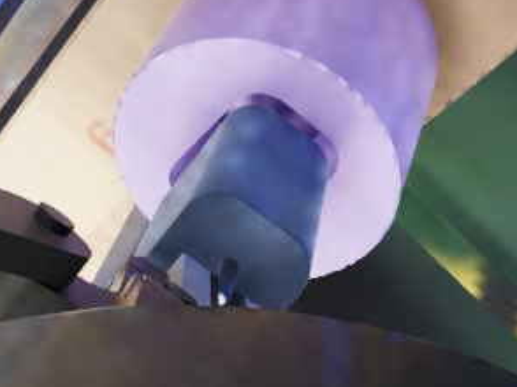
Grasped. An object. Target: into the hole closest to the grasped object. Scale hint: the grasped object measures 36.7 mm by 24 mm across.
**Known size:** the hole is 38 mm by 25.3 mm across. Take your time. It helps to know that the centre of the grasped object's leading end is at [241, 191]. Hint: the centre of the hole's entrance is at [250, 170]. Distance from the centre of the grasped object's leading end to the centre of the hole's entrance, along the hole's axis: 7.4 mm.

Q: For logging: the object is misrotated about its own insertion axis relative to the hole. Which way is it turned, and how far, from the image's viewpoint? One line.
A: counterclockwise 4 degrees
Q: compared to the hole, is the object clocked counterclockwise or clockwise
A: counterclockwise
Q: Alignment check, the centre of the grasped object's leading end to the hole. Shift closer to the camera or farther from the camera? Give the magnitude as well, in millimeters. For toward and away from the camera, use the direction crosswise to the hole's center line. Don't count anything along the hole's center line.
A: 0.4 mm farther
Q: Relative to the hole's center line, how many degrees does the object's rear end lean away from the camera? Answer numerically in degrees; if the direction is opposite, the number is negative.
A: -19
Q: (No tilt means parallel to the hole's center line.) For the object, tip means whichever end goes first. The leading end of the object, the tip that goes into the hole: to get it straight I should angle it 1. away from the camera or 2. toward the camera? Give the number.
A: 2
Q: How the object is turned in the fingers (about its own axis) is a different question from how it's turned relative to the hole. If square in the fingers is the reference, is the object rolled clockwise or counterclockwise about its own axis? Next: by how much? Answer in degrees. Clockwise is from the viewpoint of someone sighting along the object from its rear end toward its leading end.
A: 0°
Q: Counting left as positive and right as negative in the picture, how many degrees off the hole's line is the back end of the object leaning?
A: -2°
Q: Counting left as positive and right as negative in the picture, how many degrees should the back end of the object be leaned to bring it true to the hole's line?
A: 2°
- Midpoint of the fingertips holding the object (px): [185, 342]
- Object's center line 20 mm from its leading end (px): [227, 230]
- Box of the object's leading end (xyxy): [158, 103, 329, 273]
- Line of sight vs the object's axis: 23°
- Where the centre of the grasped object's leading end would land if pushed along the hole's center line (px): [251, 169]
